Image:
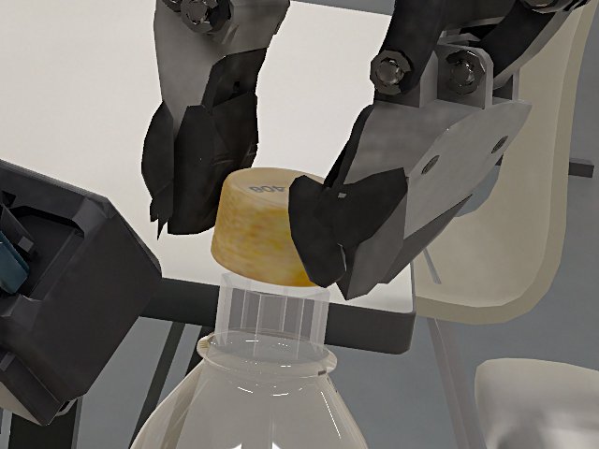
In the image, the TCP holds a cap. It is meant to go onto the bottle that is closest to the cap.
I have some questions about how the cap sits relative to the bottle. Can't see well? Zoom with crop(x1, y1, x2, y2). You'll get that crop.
crop(160, 120, 390, 350)
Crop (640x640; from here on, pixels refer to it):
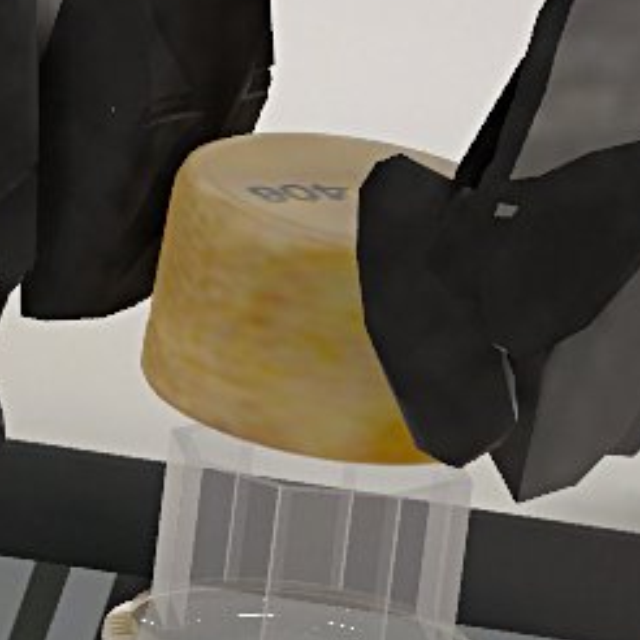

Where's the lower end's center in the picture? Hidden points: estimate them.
(325, 397)

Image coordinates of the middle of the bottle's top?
(320, 454)

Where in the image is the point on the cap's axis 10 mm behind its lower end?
(346, 275)

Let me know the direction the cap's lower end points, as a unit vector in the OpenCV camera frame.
[-0.17, 0.93, 0.32]

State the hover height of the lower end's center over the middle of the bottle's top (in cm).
0.32

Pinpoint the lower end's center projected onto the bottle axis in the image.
(325, 413)

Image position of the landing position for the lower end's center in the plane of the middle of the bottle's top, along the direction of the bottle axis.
(320, 437)

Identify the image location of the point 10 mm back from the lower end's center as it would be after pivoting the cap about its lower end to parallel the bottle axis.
(341, 272)

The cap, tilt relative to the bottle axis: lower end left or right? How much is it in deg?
2° left

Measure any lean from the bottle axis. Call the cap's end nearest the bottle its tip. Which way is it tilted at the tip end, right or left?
left

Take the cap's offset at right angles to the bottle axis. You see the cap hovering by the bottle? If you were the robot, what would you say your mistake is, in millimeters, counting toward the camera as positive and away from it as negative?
-5.1 mm

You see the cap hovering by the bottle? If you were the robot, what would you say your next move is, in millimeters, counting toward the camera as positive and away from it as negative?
+5.1 mm

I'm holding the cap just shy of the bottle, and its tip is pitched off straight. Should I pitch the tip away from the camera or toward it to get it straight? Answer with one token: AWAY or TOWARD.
TOWARD

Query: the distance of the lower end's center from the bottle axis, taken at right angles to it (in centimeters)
0.51
